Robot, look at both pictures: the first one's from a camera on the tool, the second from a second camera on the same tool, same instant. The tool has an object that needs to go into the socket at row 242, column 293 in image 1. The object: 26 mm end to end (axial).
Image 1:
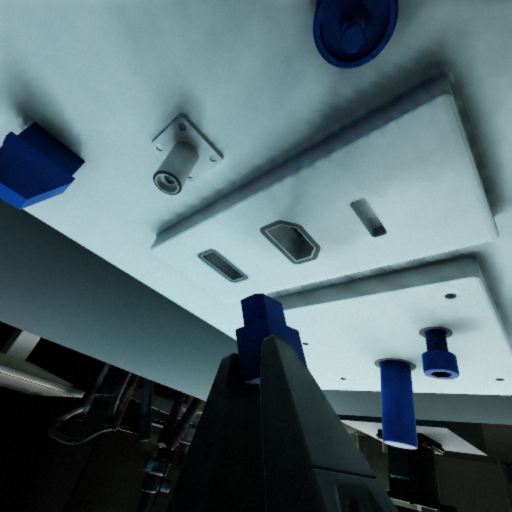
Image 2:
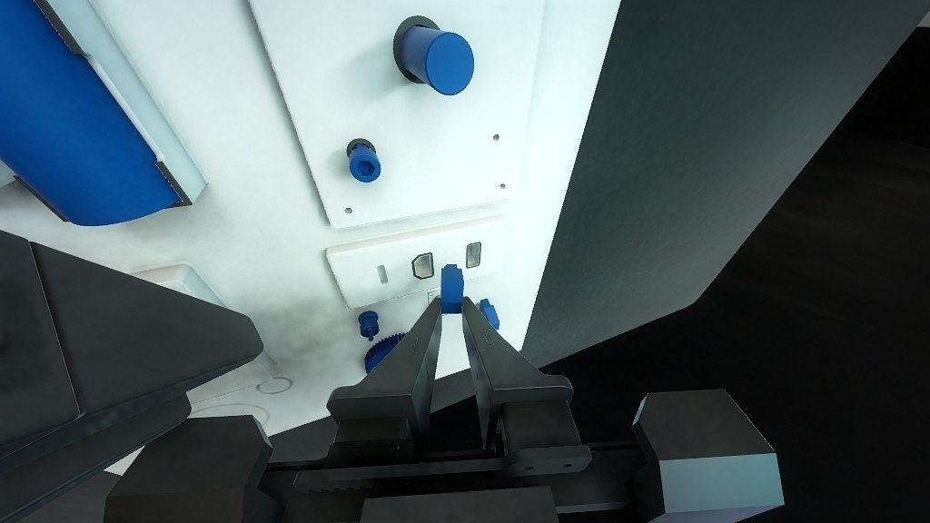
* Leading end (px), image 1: (263, 302)
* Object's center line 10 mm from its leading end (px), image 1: (268, 329)
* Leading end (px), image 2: (450, 275)
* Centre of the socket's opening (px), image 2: (423, 267)
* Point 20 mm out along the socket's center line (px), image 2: (430, 287)
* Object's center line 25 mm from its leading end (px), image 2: (452, 297)
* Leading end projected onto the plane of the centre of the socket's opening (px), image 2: (441, 257)
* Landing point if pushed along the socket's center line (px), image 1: (273, 260)
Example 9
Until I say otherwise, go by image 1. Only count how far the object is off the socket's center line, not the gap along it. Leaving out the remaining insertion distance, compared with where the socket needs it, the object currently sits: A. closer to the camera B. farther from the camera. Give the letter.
B
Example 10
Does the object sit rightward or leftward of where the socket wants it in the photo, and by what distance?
Leftward, 5.9 mm
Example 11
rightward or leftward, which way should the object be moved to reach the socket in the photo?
rightward
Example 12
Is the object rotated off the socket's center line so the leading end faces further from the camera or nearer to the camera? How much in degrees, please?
Nearer, 2°
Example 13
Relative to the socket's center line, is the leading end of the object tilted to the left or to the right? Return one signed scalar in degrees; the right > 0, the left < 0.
-21
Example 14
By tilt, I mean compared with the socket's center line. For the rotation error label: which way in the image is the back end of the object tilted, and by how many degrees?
Right, 21°
